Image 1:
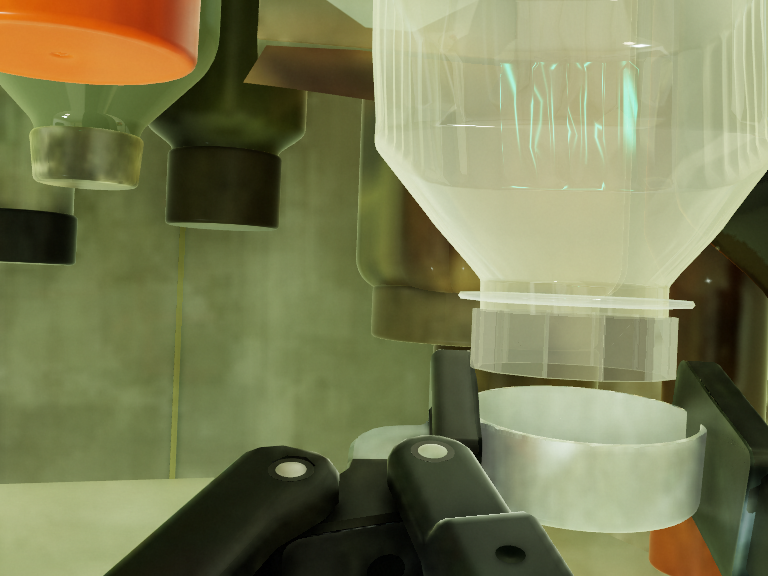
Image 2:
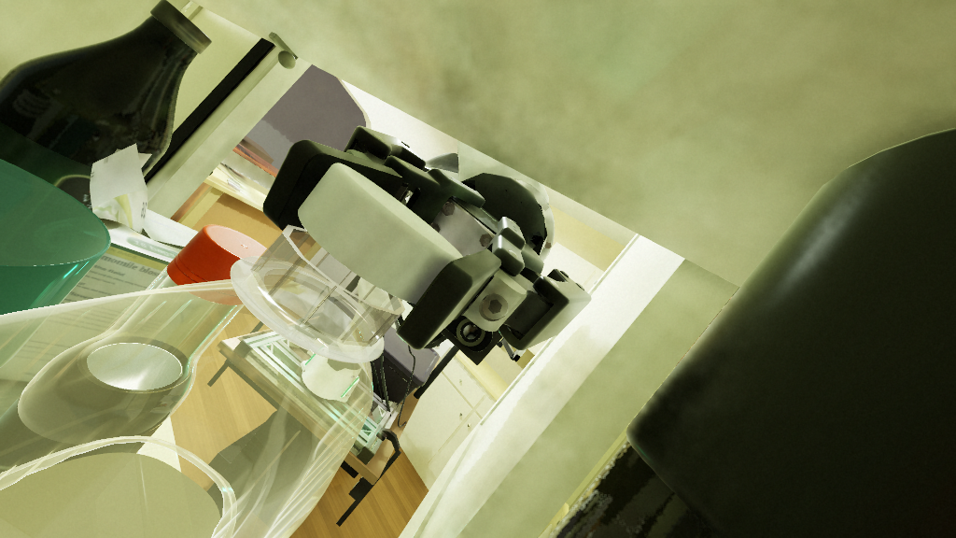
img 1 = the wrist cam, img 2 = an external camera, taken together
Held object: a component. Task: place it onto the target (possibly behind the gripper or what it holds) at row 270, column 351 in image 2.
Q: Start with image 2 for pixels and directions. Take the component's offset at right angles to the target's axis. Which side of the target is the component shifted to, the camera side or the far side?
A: The far side, 1.1 mm.
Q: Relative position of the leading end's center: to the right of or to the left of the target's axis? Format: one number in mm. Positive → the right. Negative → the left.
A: +2.5
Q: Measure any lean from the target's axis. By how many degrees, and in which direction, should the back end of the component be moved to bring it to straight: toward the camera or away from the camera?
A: 6°, away from the camera
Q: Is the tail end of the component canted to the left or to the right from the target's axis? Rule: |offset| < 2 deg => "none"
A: left
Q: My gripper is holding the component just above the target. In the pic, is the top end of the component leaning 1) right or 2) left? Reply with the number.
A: 2
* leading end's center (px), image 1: (581, 411)
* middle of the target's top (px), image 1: (570, 371)
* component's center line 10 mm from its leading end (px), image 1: (577, 469)
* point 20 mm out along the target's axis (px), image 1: (565, 487)
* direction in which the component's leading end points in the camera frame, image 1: [0.04, -0.99, -0.11]
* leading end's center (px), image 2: (376, 256)
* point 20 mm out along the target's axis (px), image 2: (402, 211)
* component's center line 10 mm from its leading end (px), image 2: (399, 226)
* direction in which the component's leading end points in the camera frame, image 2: [-0.63, 0.77, 0.08]
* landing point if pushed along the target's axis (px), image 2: (360, 275)
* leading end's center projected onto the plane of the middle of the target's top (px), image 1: (583, 372)
